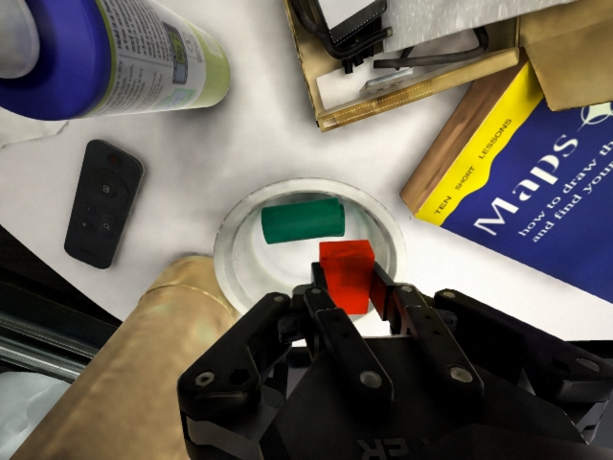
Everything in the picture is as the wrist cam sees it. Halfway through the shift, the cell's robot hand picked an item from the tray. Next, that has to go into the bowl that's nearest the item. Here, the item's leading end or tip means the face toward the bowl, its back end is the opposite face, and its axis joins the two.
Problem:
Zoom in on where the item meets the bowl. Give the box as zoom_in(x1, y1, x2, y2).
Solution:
zoom_in(190, 50, 570, 430)
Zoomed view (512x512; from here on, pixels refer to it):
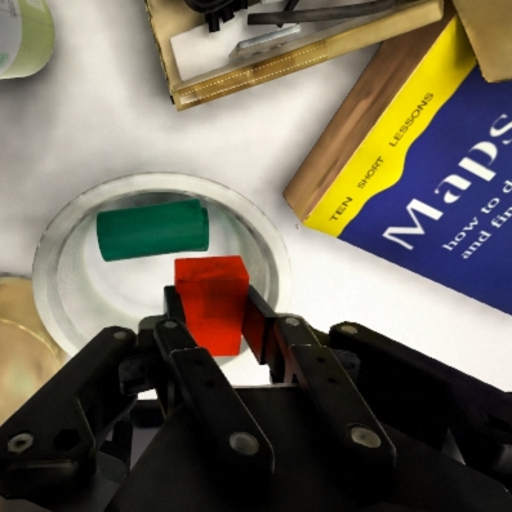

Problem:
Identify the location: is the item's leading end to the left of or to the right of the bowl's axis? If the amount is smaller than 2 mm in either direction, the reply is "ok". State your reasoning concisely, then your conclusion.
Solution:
Leading end at x=204, y=295, bowl at x=161, y=299
Gap along the axis ≈ 18.6 mm
Pushed straight in, it lands at x=201, y=276
Its miss has a component of 42.0 px to the right
Scale that way ≈ 1.69 px/mm
Offset = 42.0 / 1.69 = 24.9 mm
So: right

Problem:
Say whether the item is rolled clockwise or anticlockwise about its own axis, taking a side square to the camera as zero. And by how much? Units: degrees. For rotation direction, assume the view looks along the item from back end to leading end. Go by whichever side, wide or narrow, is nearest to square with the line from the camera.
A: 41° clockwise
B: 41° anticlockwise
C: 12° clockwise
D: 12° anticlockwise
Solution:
C

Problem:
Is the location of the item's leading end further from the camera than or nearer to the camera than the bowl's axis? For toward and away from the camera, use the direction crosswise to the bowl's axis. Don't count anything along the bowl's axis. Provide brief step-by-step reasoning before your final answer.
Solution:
Leading end at x=204, y=295, bowl at x=161, y=299
Gap along the axis ≈ 18.6 mm
Pushed straight in, it lands at x=201, y=276
Its miss has a component of 20.2 px nearer to the camera
Scale that way ≈ 1.38 px/mm
Offset = 20.2 / 1.38 = 14.6 mm
So: nearer

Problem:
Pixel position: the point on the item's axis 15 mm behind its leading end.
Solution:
x=208, y=314

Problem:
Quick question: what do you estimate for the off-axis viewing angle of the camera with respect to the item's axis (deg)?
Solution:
37

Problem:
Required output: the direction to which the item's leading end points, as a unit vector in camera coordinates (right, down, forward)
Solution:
[0.00, -0.46, 0.89]

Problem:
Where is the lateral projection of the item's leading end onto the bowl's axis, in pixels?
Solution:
x=160, y=320

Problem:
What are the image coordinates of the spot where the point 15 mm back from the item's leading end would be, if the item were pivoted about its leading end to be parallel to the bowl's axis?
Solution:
x=208, y=314

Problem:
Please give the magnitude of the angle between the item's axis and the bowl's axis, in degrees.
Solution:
1
